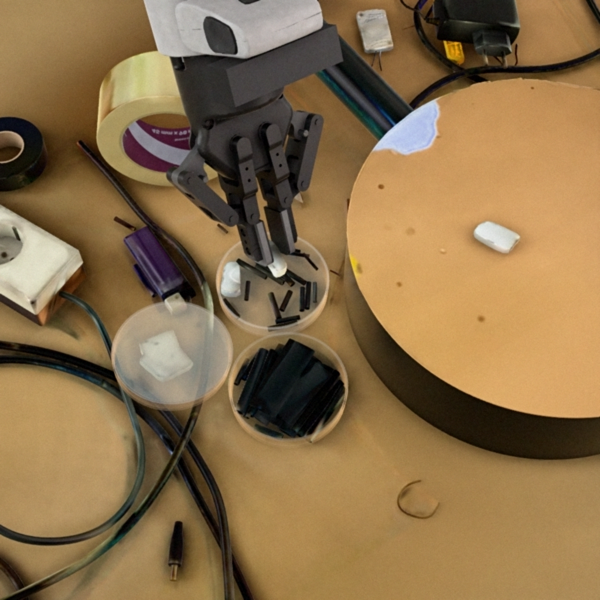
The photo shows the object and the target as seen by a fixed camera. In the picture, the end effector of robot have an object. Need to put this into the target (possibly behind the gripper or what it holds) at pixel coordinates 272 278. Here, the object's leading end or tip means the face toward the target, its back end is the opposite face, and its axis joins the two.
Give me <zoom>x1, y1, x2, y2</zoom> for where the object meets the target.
<zoom>150, 180, 370, 400</zoom>
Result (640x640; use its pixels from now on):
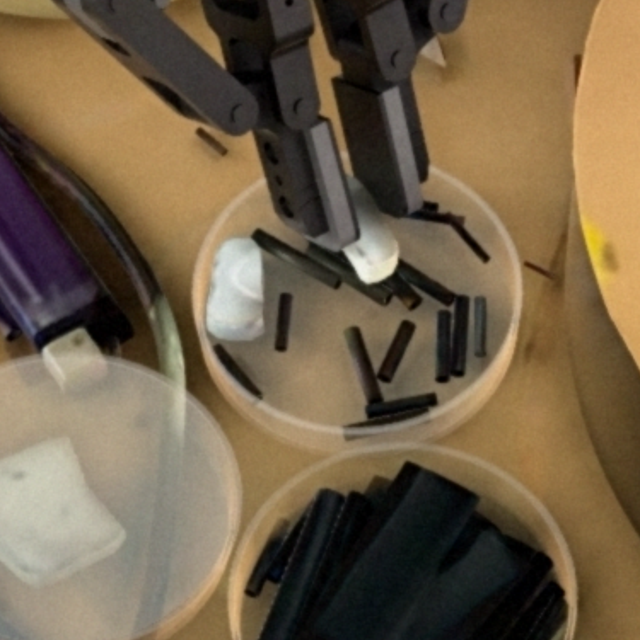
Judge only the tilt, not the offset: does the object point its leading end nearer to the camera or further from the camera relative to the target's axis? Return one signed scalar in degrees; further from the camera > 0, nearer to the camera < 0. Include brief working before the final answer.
If it were straight, the object would be seen about 32° from end-on
It's seen about 42° from end-on
Its back end leans 42 - 32 = 10° further from the camera, so its leading end points nearer to the camera
=> -10
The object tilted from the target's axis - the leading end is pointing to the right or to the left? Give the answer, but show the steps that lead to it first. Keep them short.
Leading end at (356, 236)
10 mm back along its center line: (359, 211)
If it were straight, that would be at (355, 216)
The difference has a component of 4.4 px to the right
At about 3.76 px/mm, that's 4.4 / 3.76 = 1.2 mm
Its back end leans asin(1.2 / 10) = 7° that way, so its leading end points to the left
=> left
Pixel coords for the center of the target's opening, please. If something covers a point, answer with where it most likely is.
(357, 287)
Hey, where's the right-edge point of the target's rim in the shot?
(516, 281)
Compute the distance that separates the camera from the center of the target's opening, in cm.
84.2 cm
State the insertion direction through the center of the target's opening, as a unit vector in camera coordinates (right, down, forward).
[0.00, 0.50, 0.87]
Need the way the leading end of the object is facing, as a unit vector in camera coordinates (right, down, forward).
[-0.11, 0.64, 0.76]
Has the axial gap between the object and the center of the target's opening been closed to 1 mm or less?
no
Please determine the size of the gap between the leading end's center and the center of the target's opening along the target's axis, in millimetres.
25.8
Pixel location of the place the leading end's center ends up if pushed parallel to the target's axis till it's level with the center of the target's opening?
(358, 286)
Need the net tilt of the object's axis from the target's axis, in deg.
12
